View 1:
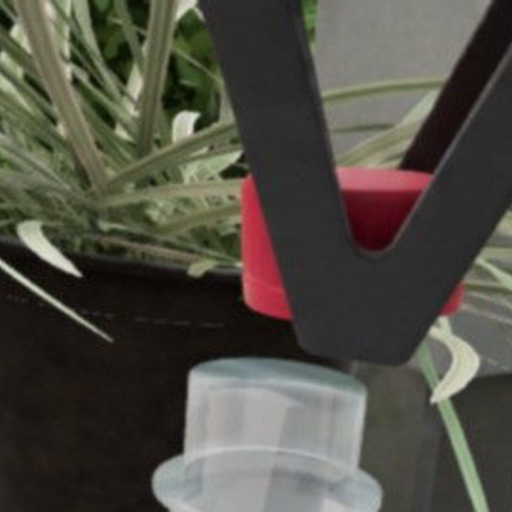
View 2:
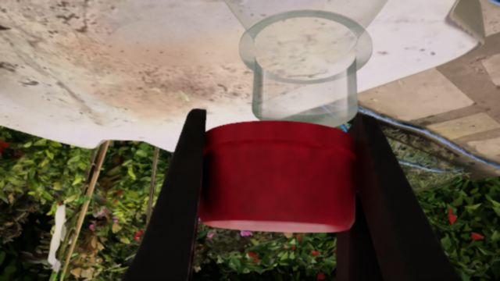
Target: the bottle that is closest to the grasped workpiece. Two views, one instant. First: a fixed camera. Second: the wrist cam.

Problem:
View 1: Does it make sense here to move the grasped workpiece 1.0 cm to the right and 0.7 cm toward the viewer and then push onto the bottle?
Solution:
Not yet. That move goes the wrong way. Swing the grasped workpiece's rear end 7° to the right, pivoting on its leading end. Move the grasped workpiece 1.0 cm to the left and 0.7 cm toward the viewer. Then guide it straight on.
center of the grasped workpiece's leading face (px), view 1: (355, 300)
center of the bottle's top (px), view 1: (280, 381)
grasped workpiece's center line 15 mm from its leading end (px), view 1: (354, 197)
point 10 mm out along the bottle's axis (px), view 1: (286, 313)
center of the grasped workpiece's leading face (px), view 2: (277, 141)
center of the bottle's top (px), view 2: (304, 111)
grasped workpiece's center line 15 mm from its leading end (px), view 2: (275, 213)
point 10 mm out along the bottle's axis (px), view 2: (303, 150)
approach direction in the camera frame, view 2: [0.05, -0.93, 0.35]
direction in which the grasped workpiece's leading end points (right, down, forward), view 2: [0.04, -0.97, 0.24]
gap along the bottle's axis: 1.2 cm
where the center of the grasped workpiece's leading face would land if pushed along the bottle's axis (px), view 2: (279, 91)
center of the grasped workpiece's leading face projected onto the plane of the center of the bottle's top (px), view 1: (346, 376)
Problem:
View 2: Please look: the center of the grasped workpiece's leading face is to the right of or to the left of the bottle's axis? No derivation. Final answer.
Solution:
left
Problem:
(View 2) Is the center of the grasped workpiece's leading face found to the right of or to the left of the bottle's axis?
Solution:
left
